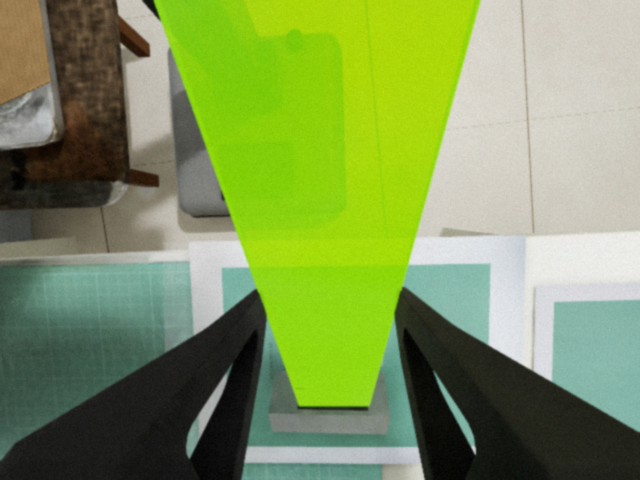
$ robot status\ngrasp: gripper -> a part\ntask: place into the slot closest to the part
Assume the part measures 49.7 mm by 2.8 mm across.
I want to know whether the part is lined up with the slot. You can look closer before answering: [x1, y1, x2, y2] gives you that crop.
[210, 140, 550, 480]
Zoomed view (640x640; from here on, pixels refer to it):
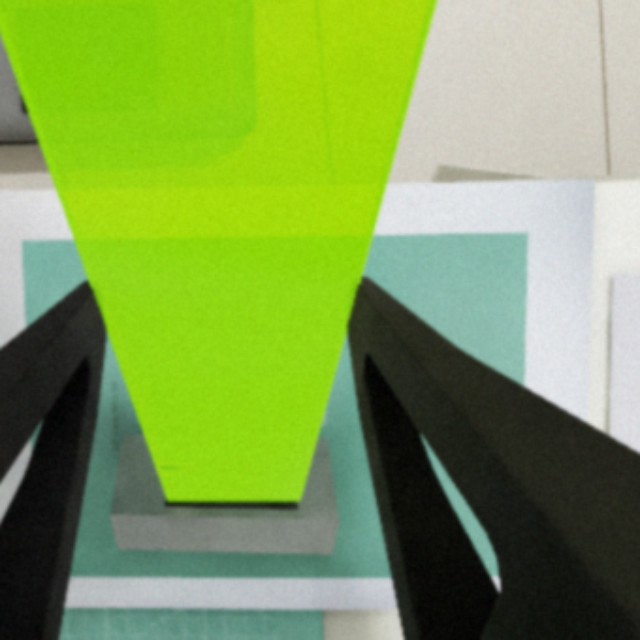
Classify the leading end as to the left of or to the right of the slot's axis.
right
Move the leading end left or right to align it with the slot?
left
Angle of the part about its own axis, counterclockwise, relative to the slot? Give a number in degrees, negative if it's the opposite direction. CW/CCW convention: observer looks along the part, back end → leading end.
1
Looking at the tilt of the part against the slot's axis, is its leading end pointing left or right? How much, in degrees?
1° right
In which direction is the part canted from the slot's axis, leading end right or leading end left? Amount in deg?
1° right
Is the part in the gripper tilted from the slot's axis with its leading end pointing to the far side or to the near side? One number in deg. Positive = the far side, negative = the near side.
13
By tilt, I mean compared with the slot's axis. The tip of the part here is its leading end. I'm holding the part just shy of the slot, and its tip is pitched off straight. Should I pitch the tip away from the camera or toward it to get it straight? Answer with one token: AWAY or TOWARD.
TOWARD
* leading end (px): (233, 497)
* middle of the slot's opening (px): (230, 503)
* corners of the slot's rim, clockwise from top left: (164, 497), (297, 500), (298, 509), (164, 506)
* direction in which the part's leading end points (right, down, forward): [0.05, 0.66, 0.75]
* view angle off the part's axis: 14°
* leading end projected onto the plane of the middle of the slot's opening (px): (233, 502)
